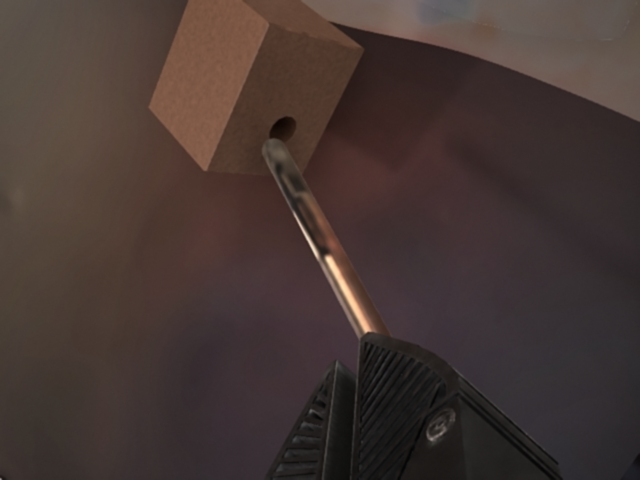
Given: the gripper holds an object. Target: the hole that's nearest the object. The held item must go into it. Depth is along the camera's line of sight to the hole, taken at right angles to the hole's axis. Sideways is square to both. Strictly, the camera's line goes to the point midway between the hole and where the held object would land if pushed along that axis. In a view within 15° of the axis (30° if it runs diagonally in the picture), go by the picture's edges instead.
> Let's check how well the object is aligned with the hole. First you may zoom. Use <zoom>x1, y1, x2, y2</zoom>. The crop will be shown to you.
<zoom>150, 30, 350, 230</zoom>
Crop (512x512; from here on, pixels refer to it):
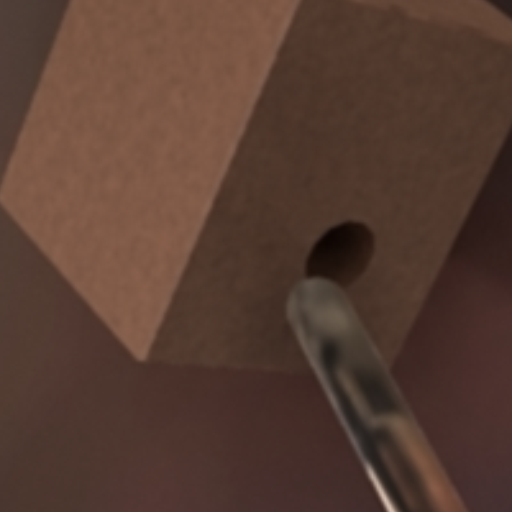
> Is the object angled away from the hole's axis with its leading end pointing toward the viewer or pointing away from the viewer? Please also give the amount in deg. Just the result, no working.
Away, 7°
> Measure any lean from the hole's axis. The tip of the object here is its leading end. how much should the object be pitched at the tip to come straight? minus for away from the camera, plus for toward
+7°
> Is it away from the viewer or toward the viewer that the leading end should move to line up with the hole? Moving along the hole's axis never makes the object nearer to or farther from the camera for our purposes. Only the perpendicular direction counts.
Away
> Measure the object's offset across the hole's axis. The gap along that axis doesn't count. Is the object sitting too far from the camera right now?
No
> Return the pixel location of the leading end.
[309, 293]
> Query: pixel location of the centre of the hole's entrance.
[340, 257]
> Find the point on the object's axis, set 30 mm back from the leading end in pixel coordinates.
[395, 452]
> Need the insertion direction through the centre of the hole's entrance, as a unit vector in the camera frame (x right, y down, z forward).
[-0.57, -0.60, 0.55]
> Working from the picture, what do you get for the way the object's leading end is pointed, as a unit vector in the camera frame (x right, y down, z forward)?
[-0.37, -0.69, 0.62]
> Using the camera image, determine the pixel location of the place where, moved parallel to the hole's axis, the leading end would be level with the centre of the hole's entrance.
[270, 255]
